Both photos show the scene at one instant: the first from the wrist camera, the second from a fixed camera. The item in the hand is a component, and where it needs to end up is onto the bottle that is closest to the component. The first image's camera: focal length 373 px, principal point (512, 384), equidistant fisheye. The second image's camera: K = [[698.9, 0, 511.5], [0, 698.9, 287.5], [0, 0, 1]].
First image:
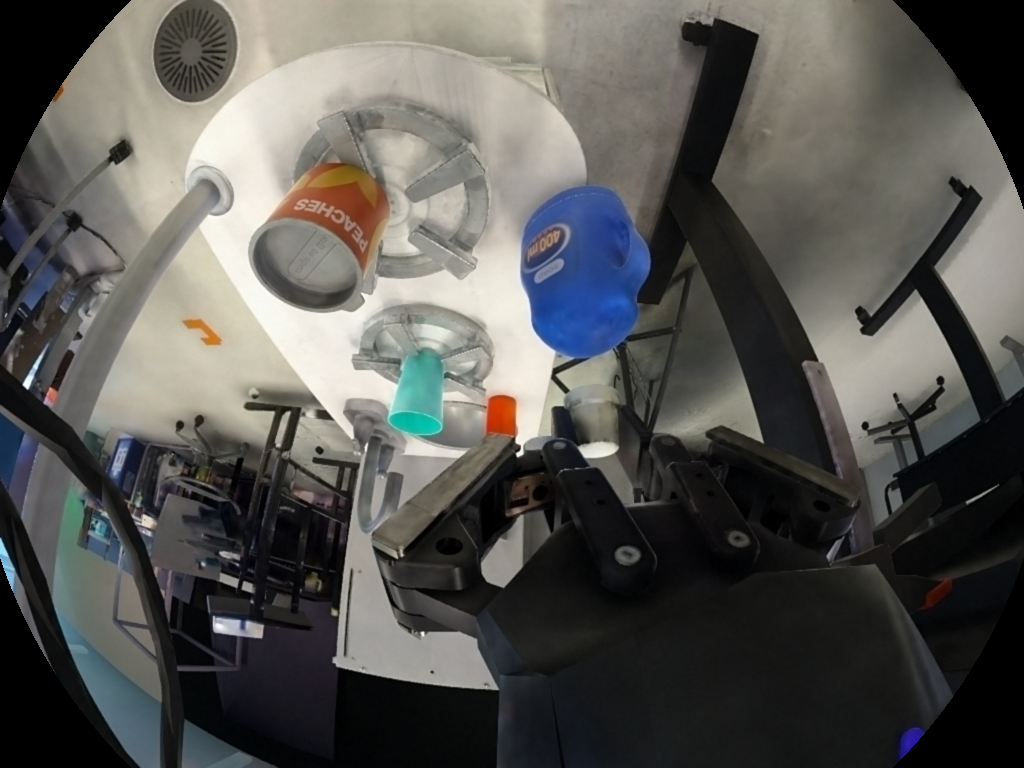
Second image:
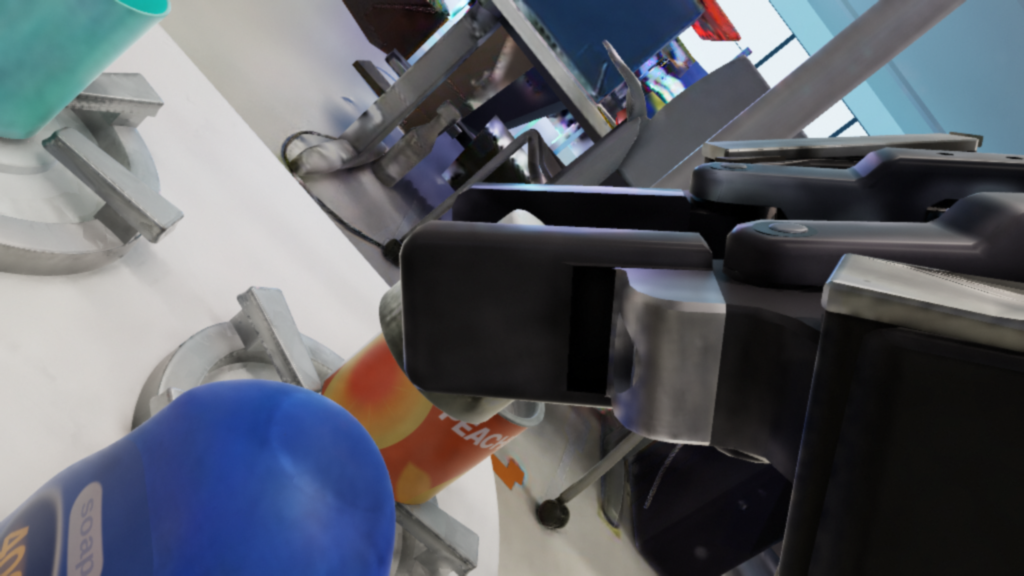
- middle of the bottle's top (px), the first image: (592, 348)
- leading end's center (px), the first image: (591, 398)
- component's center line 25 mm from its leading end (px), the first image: (596, 451)
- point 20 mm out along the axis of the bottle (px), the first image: (596, 385)
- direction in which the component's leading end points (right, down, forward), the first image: [0.01, -0.86, 0.51]
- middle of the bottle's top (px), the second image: (357, 463)
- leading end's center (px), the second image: (437, 355)
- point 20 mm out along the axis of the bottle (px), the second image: (445, 397)
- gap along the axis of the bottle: 23.2 mm
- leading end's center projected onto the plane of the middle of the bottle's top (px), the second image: (336, 434)
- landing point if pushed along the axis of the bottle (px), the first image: (587, 355)
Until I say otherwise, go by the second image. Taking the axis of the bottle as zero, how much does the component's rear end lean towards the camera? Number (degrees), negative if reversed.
1
